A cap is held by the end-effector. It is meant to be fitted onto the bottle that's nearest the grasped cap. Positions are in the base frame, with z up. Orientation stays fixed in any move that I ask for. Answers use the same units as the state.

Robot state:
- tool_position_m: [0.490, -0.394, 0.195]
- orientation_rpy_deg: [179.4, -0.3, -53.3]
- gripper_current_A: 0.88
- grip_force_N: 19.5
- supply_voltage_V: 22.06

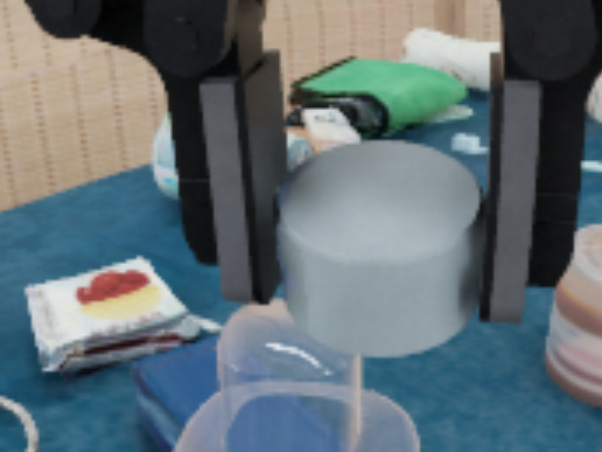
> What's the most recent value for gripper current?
0.88 A
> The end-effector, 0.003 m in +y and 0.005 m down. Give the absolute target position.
[0.490, -0.391, 0.190]
